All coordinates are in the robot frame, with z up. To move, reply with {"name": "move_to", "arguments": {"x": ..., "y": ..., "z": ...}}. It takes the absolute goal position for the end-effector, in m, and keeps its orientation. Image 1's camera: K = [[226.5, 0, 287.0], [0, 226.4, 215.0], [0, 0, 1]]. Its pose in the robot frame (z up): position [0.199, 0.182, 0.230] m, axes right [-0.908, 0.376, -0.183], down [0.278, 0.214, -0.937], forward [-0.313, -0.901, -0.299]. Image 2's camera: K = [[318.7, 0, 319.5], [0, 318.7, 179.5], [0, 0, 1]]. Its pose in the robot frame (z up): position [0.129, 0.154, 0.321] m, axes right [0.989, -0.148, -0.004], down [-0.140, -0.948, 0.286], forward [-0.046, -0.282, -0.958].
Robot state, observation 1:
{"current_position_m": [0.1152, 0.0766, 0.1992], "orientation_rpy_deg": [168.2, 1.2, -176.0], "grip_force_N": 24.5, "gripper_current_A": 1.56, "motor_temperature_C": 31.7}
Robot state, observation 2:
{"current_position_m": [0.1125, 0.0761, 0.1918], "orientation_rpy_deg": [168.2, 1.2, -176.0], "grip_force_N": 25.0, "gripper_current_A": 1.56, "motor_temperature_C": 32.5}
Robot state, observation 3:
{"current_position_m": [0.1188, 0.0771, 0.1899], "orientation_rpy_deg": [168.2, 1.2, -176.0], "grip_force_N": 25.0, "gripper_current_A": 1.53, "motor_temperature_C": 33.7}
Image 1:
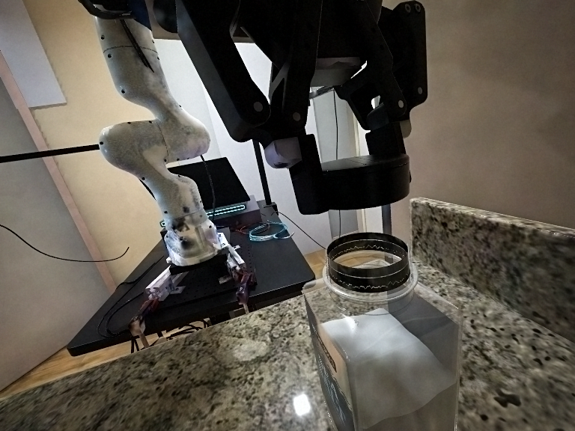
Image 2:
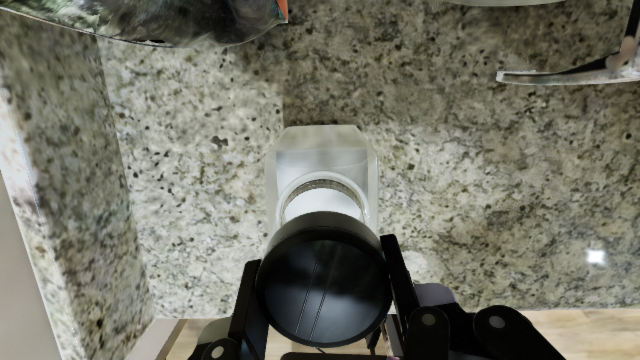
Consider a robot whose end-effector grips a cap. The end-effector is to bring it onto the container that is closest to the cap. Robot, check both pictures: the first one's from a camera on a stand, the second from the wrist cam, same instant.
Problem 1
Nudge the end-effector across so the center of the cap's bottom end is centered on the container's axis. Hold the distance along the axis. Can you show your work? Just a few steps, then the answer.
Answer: Now at [0.1188, 0.0771, 0.1899]
Move by [-0.0002, 0.0035, 0.0000]
x: 0.1188 - 0.0002 = 0.1186
y: 0.0771 + 0.0035 = 0.0806
z: 0.1899 + 0.0000 = 0.1899
So: {"name": "move_to", "arguments": {"x": 0.1186, "y": 0.0806, "z": 0.1899}}
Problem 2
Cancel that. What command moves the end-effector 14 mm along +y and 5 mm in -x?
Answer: {"name": "move_to", "arguments": {"x": 0.1138, "y": 0.0911, "z": 0.1899}}
